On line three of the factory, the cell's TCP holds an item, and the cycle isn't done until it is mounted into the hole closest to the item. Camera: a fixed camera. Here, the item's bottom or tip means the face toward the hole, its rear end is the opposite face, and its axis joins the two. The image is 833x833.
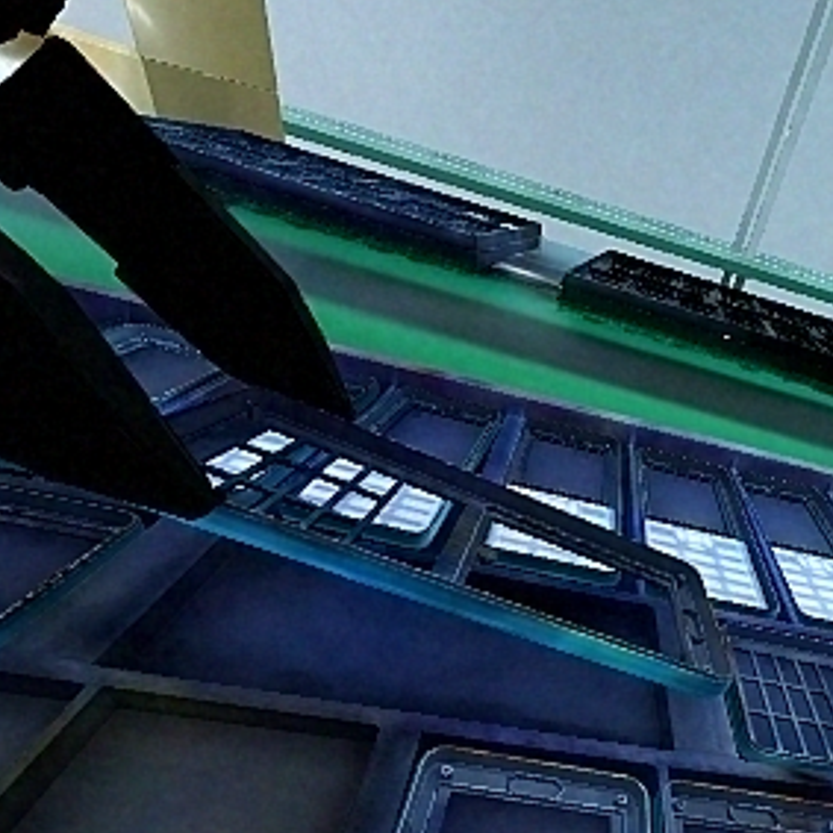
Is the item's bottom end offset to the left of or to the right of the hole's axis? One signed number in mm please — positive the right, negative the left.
9.7

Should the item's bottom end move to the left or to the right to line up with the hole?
left

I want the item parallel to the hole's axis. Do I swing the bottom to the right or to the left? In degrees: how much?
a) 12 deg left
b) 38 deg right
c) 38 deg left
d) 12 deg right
d

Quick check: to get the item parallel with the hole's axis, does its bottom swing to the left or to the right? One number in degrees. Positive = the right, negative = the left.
12

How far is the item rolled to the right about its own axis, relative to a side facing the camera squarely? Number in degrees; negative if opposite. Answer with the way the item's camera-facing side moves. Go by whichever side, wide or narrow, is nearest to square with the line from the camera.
-2

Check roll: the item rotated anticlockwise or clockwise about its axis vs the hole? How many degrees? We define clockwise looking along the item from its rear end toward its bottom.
clockwise, 1 deg

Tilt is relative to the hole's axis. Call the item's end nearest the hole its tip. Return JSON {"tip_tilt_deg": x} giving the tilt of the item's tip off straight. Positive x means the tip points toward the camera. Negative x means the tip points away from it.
{"tip_tilt_deg": 4}

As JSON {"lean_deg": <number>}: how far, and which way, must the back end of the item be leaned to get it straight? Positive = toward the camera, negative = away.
{"lean_deg": 4}

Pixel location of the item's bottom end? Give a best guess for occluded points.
(476, 553)

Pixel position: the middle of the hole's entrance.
(435, 627)

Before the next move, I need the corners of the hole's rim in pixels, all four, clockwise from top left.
(83, 665), (232, 523), (657, 604), (676, 751)

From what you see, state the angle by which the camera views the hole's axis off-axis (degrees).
45 deg

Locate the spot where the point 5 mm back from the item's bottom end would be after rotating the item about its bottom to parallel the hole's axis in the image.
(477, 536)

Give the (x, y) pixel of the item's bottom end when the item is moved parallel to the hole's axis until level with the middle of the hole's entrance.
(469, 639)
